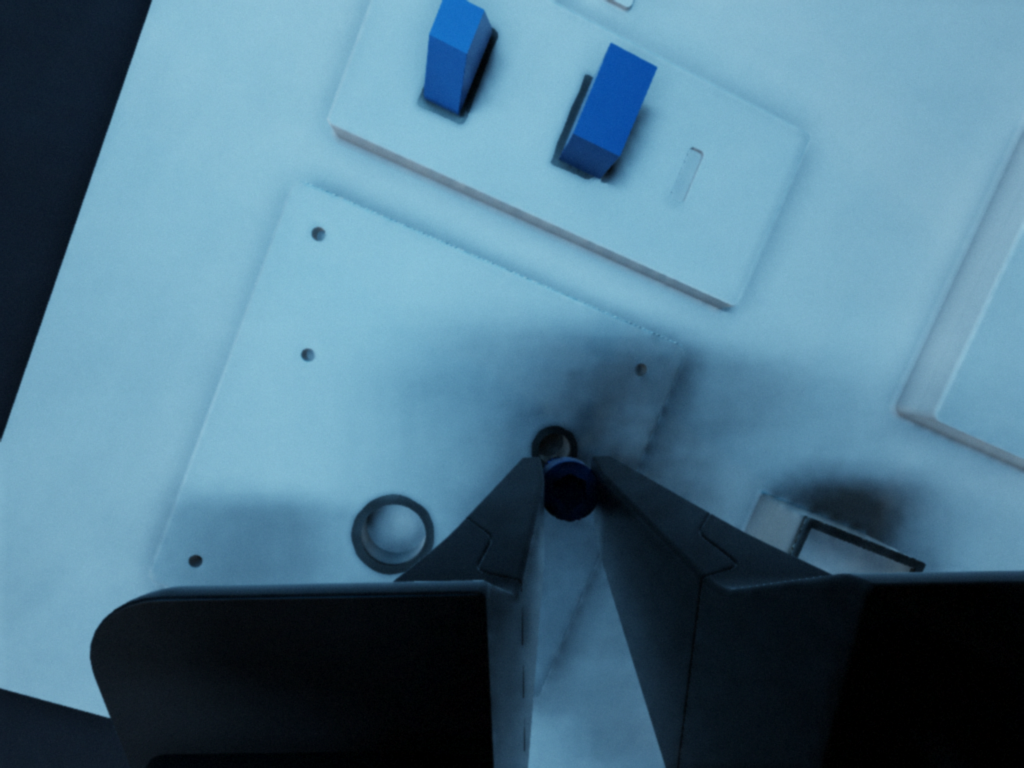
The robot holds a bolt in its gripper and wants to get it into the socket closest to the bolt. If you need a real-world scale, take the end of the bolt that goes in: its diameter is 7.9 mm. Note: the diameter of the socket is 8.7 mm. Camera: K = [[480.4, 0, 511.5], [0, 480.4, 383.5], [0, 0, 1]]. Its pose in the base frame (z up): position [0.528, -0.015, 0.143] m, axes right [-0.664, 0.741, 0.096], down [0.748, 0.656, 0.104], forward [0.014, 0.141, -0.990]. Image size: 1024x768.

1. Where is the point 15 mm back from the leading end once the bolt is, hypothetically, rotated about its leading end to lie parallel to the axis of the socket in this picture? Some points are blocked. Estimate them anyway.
(570, 489)

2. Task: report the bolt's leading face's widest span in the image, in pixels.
31

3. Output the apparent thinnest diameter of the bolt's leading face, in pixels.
30

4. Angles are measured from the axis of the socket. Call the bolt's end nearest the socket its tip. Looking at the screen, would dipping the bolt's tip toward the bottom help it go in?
No

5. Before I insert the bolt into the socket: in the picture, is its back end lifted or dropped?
Lifted

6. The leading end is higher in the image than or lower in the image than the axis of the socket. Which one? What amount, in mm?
4.6 mm lower

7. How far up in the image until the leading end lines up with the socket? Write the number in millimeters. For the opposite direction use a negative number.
+4.6

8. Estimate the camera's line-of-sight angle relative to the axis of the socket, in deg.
17

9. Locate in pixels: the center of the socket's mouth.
(554, 449)

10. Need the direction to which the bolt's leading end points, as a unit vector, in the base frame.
[0.03, 0.17, -0.98]

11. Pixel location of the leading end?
(558, 471)

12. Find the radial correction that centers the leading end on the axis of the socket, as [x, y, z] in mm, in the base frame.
[-3.4, -3.1, 0.0]

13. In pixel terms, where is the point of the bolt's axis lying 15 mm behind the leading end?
(563, 481)

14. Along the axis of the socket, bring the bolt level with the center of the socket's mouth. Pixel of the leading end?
(554, 465)

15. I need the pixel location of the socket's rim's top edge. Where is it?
(554, 433)

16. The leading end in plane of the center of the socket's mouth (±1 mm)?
no

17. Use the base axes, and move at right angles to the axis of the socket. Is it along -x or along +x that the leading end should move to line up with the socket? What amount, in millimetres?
3.4 mm -x

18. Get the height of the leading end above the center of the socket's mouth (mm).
5.3
